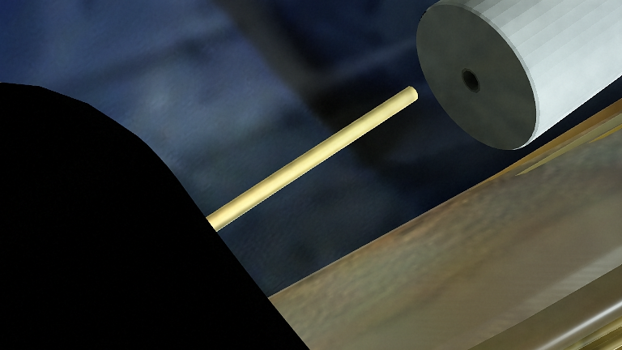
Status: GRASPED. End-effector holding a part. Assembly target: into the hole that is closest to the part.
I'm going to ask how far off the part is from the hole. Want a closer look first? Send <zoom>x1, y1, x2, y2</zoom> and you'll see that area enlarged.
<zoom>300, 0, 500, 200</zoom>
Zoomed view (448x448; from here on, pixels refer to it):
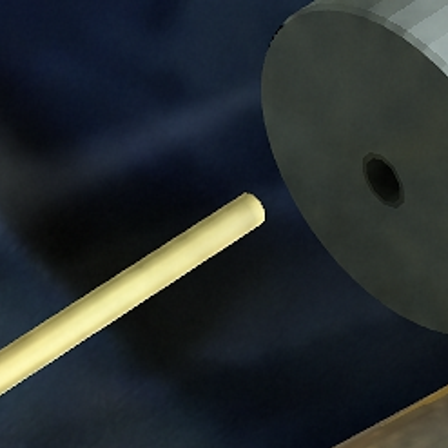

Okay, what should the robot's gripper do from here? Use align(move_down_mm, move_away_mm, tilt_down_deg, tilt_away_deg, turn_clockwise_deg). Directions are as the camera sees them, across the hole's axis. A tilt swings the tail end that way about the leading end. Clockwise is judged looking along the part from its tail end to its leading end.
align(5.3, -3.5, 0, 5, 0)

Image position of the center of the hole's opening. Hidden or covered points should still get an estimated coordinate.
(383, 180)

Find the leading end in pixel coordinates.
(253, 208)

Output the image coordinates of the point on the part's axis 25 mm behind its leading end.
(72, 329)

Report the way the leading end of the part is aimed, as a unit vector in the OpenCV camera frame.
[0.79, -0.54, 0.29]

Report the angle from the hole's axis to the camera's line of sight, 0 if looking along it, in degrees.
59°

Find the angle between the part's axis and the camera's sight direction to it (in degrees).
60°

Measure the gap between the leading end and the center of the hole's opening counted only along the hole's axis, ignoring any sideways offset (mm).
12.6 mm

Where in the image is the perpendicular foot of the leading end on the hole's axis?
(293, 241)

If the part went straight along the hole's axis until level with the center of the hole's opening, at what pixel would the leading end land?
(341, 149)
